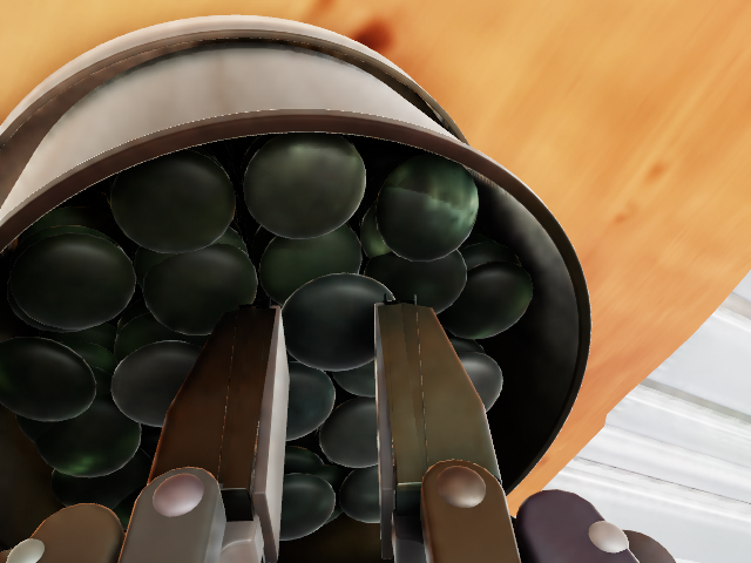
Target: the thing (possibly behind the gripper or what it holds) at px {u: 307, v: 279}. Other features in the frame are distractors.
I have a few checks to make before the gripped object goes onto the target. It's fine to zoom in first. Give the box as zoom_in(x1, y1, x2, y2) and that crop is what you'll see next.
zoom_in(230, 170, 460, 400)
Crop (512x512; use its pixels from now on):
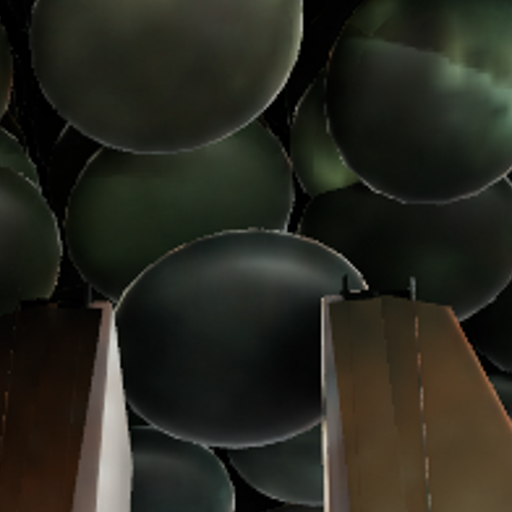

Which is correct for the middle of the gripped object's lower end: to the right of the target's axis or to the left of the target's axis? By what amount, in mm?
Right, 3.3 mm

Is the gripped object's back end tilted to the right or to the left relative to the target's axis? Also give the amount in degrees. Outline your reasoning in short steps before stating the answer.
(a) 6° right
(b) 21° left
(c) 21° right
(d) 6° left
Leading end at (241, 325)
10 mm back along its center line: (257, 414)
If it were straight, that would be at (271, 410)
The difference has a component of 14.0 px to the left
At about 13.52 px/mm, that's 14.0 / 13.52 = 1.0 mm
Its back end leans asin(1.0 / 10) = 6° that way, so its leading end points to the right
=> d

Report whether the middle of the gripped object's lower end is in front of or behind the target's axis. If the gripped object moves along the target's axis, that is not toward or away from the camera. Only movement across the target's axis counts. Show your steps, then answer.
Leading end at (241, 325), target at (172, 244)
Gap along the axis ≈ 15.6 mm
Pushed straight on, it lands at (201, 210)
Its miss has a component of 23.6 px toward the viewer
Scale that way ≈ 9.24 px/mm
Offset = 23.6 / 9.24 = 2.6 mm
=> In front

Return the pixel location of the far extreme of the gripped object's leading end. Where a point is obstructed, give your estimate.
(271, 417)

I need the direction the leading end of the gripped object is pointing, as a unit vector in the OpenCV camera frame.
[-0.15, -0.62, 0.77]
